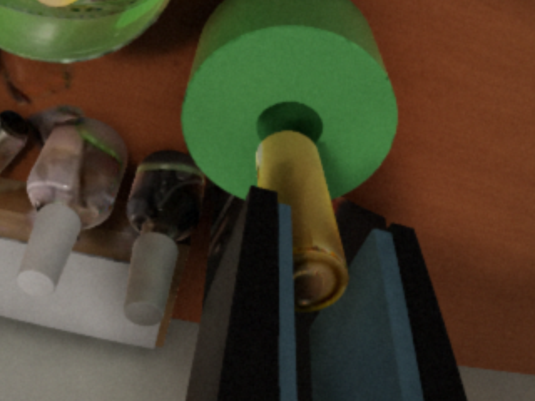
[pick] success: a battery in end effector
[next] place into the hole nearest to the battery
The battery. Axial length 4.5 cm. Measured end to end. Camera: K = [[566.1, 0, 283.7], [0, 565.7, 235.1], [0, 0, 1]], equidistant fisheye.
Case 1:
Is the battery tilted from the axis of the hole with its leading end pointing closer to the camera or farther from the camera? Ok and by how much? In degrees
8° farther
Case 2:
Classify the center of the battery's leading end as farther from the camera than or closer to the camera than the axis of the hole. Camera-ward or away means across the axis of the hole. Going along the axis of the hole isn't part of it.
Closer
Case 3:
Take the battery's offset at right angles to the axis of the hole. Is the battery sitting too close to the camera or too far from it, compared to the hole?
Too close
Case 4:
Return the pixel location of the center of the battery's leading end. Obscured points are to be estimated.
(287, 154)
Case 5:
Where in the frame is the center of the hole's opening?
(289, 126)
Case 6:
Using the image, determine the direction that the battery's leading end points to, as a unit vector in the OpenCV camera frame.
[-0.06, -0.58, 0.81]
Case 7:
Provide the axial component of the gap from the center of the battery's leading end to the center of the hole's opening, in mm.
17.6
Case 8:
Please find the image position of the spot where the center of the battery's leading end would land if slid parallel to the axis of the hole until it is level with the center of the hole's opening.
(285, 114)
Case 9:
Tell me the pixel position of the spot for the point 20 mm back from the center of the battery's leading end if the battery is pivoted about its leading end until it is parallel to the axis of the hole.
(289, 212)
